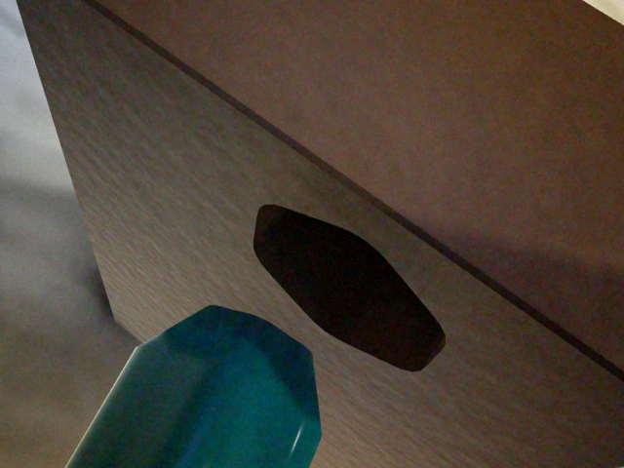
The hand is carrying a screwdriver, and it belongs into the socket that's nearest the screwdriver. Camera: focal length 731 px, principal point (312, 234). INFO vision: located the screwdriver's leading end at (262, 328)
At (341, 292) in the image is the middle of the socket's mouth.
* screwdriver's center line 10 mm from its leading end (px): (218, 418)
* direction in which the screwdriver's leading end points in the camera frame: [0.40, -0.81, 0.42]
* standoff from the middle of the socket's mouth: 8.8 mm

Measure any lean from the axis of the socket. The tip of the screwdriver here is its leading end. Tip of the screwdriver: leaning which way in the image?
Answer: Left

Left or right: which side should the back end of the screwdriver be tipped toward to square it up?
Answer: Left

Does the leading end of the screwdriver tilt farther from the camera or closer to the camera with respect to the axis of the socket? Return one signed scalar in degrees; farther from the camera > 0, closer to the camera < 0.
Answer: -1
